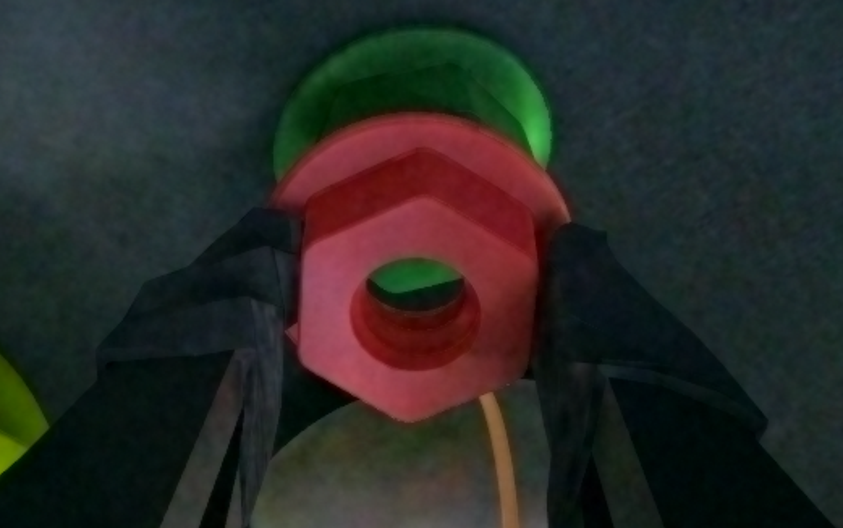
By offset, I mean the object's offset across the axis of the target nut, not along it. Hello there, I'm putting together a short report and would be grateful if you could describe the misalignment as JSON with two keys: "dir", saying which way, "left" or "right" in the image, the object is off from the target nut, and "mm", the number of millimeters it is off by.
{"dir": "left", "mm": 2.8}
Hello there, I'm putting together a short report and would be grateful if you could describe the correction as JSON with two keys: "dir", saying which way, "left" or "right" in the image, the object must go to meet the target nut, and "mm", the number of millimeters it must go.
{"dir": "right", "mm": 2.8}
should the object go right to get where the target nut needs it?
yes
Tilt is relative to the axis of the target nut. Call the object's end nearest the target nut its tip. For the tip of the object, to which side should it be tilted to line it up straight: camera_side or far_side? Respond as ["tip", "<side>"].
["tip", "camera_side"]
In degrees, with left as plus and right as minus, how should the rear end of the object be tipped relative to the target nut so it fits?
-6°
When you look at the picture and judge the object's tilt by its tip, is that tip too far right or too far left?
The tip is too far right.
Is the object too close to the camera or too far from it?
Too close
